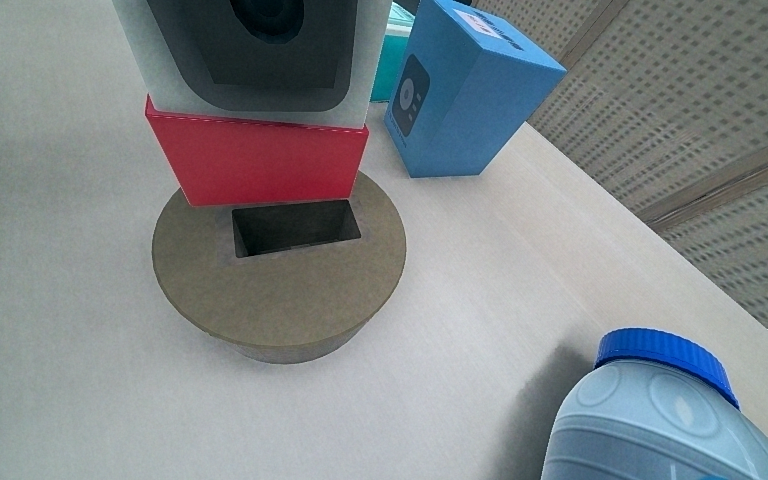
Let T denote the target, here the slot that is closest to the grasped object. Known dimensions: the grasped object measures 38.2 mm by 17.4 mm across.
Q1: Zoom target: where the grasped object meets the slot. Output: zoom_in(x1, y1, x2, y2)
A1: zoom_in(120, 40, 420, 340)
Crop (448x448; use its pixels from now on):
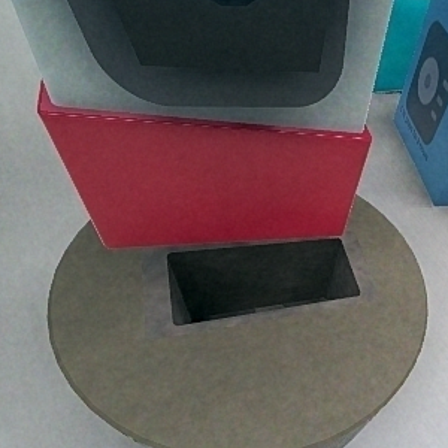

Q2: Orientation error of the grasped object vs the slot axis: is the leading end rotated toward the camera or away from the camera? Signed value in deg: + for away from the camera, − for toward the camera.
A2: -0.8

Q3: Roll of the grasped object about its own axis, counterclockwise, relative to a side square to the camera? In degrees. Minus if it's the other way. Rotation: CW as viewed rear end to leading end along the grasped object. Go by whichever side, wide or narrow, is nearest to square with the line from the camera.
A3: 6.1

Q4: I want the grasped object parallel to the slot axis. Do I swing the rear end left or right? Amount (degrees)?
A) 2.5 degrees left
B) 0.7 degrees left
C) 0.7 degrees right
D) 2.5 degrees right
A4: A

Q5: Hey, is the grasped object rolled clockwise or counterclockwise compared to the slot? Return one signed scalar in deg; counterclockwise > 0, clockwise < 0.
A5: -0.1

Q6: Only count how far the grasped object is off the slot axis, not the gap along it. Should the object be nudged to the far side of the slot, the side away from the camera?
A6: No

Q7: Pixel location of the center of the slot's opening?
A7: (269, 275)

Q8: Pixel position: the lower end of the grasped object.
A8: (233, 206)

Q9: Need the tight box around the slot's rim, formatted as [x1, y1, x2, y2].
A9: [166, 237, 361, 326]

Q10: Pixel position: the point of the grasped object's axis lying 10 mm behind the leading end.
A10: (231, 161)

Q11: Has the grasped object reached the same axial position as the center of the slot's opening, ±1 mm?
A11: No

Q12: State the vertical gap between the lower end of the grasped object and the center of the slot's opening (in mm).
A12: 17.1 mm

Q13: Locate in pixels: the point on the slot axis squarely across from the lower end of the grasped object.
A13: (269, 223)
